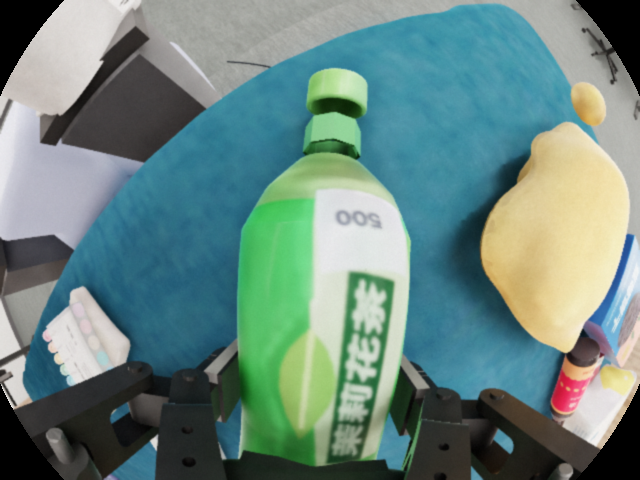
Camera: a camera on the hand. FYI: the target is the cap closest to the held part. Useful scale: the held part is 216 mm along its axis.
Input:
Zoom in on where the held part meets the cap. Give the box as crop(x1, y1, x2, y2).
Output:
crop(190, 0, 500, 310)
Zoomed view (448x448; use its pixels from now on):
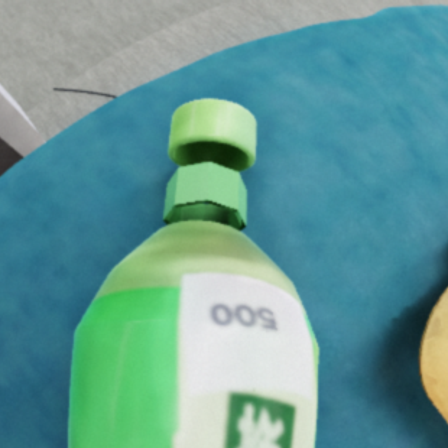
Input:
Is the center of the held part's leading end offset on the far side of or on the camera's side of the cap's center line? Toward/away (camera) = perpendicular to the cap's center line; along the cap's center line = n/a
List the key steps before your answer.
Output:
Leading end at (207,186), cap at (211,158)
Gap along the axis ≈ 13.1 mm
Pushed straight in, it lands at (210,151)
Its miss has a component of 6.9 px towards the camera
Scale that way ≈ 1.22 px/mm
Offset = 6.9 / 1.22 = 5.7 mm
Answer: Camera's side
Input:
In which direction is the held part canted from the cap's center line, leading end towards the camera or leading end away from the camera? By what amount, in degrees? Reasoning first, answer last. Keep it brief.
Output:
If it were straight, the held part would be seen about 69° from end-on
It's seen about 54° from end-on
Its tail end leans 69 - 54 = 15° towards the camera, so its leading end points away from the camera
Answer: Away, 15°
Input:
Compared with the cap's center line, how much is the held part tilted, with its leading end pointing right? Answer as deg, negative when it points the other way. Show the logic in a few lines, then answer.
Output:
Leading end at (207,186)
50 mm back along its center line: (196,336)
If it were straight, that would be at (192,338)
The difference has a component of 3.1 px right
At about 3.37 px/mm, that's 3.1 / 3.37 = 0.9 mm
Its tail end leans asin(0.9 / 50) = 1° that way, so its leading end points left
Answer: -1
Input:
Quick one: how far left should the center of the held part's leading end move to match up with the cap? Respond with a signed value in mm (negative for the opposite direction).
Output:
-0.7
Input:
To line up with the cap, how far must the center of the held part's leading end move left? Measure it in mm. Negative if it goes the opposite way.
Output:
-0.7
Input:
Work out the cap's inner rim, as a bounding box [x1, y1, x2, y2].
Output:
[172, 140, 250, 173]
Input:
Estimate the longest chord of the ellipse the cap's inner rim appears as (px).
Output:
78 px
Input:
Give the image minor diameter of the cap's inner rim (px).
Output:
31 px
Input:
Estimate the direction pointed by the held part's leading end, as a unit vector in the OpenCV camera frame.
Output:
[0.08, -0.98, 0.16]
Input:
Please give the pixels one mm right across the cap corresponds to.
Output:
2.9
